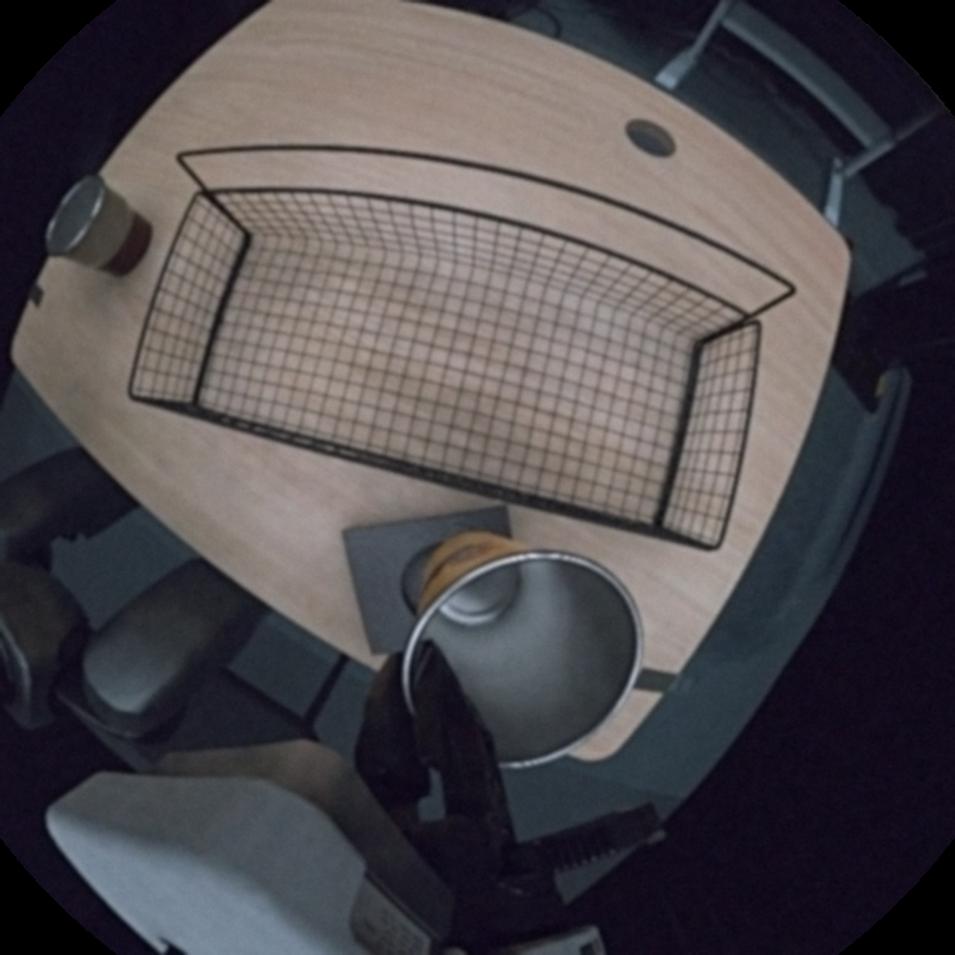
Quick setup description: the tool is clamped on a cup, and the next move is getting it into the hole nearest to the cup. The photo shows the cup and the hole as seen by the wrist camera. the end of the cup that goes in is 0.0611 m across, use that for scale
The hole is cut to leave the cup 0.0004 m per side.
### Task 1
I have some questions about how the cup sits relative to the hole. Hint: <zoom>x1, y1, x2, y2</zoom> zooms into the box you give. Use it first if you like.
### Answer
<zoom>270, 390, 610, 730</zoom>
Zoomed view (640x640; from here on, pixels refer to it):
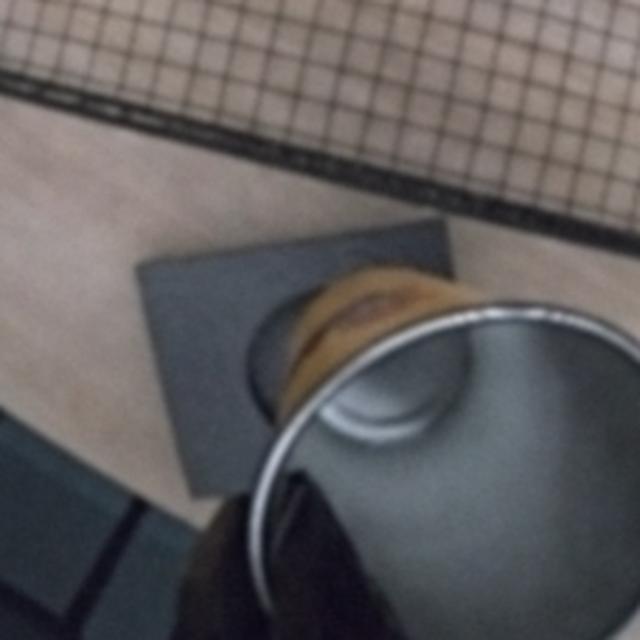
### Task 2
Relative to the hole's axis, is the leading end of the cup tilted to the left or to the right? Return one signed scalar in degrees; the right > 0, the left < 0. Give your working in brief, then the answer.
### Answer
Leading end at (385, 360)
50 mm back along its center line: (419, 416)
If it were straight, that would be at (390, 421)
The difference has a component of 28.8 px to the right
At about 4.03 px/mm, that's 28.8 / 4.03 = 7.1 mm
Its tail end leans asin(7.1 / 50) = 8° that way, so its leading end points to the left
Answer: -8
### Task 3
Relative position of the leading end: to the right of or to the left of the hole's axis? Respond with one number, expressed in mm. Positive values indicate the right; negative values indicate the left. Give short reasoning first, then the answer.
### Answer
Leading end at (385, 360), hole at (335, 373)
Gap along the axis ≈ 24.9 mm
Pushed straight in, it lands at (383, 338)
Its miss has a component of 47.5 px to the right
Scale that way ≈ 2.93 px/mm
Offset = 47.5 / 2.93 = 16.2 mm
Answer: 16.2
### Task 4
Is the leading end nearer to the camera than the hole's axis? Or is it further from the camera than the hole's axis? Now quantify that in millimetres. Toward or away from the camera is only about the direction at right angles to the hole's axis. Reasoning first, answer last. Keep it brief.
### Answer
Leading end at (385, 360), hole at (335, 373)
Gap along the axis ≈ 24.9 mm
Pushed straight in, it lands at (383, 338)
Its miss has a component of 36.6 px nearer to the camera
Scale that way ≈ 2.76 px/mm
Offset = 36.6 / 2.76 = 13.3 mm
Answer: 13.3 mm nearer
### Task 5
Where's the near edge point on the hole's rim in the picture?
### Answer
(337, 286)
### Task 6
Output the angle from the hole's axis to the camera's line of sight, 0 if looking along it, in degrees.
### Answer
19
